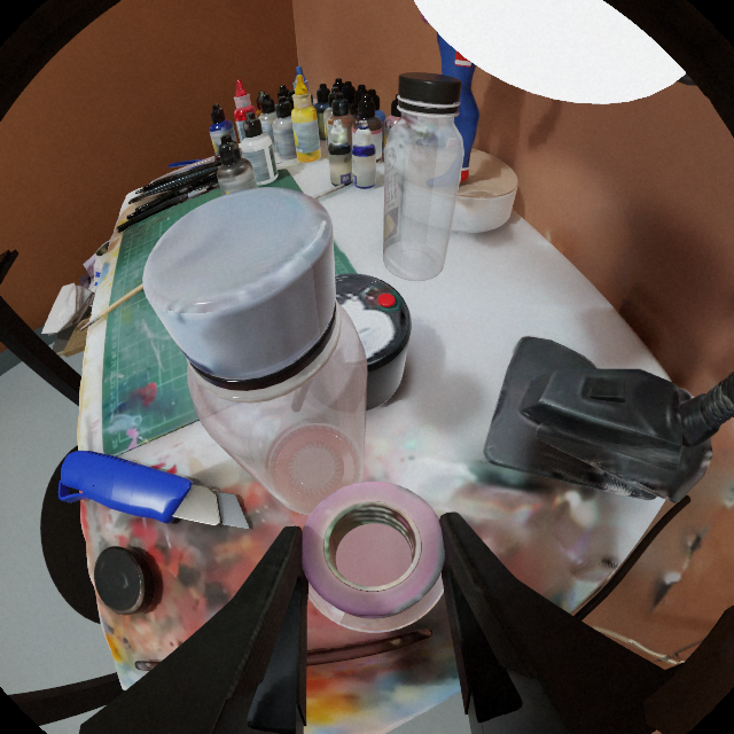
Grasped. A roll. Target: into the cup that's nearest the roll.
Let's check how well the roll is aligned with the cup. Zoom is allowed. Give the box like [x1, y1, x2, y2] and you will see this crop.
[230, 430, 490, 690]
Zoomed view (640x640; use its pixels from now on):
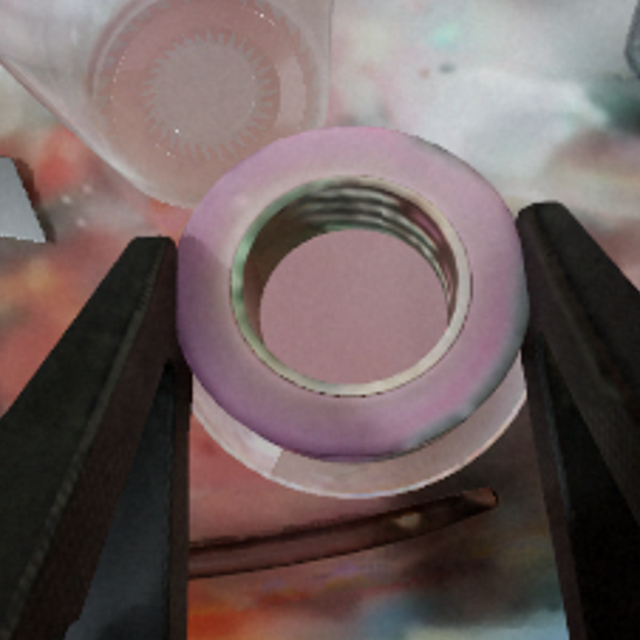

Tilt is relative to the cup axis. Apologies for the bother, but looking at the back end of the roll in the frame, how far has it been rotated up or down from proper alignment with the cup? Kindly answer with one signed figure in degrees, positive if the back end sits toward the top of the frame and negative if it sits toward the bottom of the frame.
+14°

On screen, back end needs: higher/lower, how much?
Lower, 14°

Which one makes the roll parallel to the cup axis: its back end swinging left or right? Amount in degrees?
Right, 1 degree

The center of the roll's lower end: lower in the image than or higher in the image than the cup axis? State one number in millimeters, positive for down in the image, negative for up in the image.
-1.2

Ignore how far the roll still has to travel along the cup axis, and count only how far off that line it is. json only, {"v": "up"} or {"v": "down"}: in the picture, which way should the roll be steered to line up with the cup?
{"v": "down"}
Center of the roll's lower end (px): [353, 313]
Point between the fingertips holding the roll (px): [348, 253]
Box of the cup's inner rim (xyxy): [171, 144, 540, 490]
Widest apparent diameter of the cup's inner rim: 370 px
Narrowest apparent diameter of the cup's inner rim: 345 px
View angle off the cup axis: 2 degrees
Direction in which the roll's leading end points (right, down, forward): [0.04, 0.71, 0.70]

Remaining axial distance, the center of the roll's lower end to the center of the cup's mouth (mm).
Unclear when looking along the axis: probably 3 to 16 mm. A side view would help.
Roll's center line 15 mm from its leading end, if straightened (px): [353, 315]
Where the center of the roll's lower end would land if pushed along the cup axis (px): [353, 312]
